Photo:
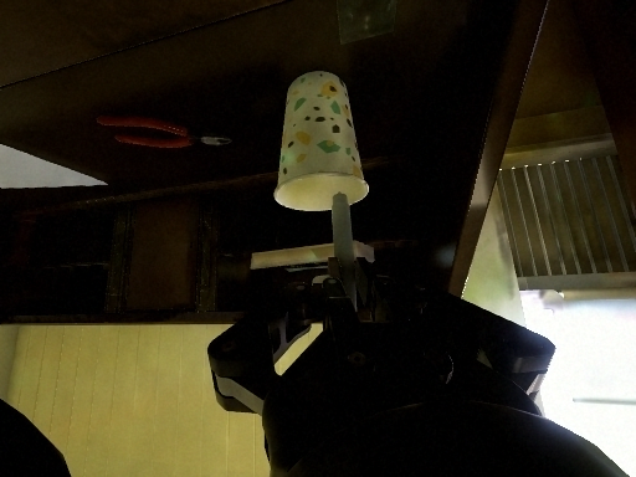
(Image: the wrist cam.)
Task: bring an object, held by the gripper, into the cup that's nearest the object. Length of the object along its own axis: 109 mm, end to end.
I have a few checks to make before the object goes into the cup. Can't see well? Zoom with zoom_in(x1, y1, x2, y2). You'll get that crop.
zoom_in(230, 90, 480, 340)
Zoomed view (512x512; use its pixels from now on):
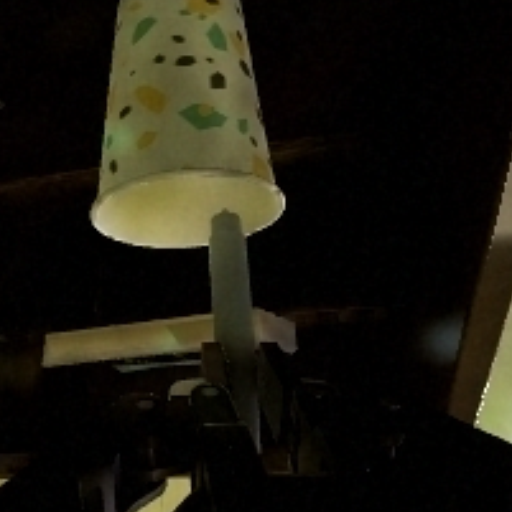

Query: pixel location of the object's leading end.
(224, 209)

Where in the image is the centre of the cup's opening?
(188, 217)

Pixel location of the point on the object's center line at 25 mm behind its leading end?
(228, 257)

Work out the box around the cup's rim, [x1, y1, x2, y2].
[97, 177, 279, 245]

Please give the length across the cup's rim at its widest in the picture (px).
183

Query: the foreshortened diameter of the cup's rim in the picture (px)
67

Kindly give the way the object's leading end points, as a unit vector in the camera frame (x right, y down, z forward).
[-0.02, -0.91, 0.41]

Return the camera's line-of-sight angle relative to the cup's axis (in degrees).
69

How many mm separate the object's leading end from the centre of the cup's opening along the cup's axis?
0 mm

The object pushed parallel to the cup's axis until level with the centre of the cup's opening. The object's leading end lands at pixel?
(224, 209)

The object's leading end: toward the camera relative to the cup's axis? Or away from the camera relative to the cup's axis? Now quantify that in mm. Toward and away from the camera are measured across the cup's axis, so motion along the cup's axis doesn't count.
Unclear from this view: probably between 14 mm toward and 0 mm. A closer look or another angle would help.

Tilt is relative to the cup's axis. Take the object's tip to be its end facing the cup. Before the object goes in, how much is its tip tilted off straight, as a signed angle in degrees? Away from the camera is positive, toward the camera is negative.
+15°
